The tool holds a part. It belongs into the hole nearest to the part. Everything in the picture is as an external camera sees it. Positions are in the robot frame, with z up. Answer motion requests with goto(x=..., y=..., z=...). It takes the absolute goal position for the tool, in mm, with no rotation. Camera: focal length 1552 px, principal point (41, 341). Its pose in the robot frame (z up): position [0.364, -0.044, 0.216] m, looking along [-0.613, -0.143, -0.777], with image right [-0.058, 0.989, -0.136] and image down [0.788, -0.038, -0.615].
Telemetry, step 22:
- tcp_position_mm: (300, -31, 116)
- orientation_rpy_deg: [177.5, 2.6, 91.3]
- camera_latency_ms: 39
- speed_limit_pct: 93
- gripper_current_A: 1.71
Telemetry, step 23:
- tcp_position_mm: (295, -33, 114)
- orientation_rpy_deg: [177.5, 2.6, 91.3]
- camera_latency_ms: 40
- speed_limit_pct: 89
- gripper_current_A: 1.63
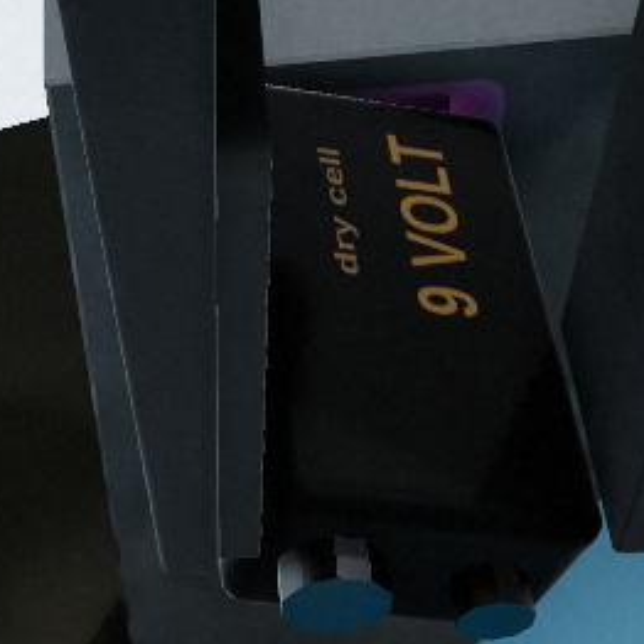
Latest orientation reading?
[177.5, 2.6, 91.3]
